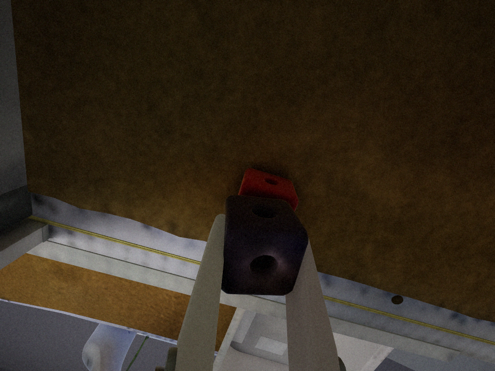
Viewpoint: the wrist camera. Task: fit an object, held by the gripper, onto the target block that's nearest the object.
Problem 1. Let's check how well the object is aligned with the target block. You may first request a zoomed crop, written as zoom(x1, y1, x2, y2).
zoom(180, 160, 340, 320)
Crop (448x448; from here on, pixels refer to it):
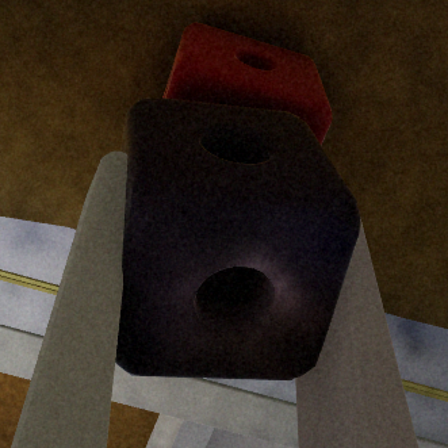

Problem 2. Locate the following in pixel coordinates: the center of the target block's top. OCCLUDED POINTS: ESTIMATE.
[230, 161]

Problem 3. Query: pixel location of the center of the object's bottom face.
[202, 177]

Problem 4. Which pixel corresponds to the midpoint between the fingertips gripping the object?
[219, 192]

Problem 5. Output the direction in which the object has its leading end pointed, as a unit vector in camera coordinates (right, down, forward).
[-0.12, -0.38, 0.92]

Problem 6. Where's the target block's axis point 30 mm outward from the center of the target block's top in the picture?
[227, 255]

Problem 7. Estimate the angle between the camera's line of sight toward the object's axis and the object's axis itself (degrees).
33°

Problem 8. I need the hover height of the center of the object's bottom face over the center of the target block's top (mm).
5.1 mm

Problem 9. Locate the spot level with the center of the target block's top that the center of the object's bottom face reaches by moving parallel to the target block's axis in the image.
[203, 163]

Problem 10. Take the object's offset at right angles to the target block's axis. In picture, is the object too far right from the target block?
No

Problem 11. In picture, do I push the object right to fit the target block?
Yes

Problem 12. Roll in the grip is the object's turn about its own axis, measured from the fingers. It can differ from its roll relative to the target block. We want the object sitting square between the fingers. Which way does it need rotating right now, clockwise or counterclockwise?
It needs rotating clockwise, by 5°.

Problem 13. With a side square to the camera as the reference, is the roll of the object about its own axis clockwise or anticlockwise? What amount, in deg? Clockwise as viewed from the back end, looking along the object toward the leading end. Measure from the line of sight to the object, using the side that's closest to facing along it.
clockwise, 23°

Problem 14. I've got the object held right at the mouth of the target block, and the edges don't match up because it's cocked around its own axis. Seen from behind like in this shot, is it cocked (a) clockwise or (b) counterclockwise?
b

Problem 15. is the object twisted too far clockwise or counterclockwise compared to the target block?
counterclockwise

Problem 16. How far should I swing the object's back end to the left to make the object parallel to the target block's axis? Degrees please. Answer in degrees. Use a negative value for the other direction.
11
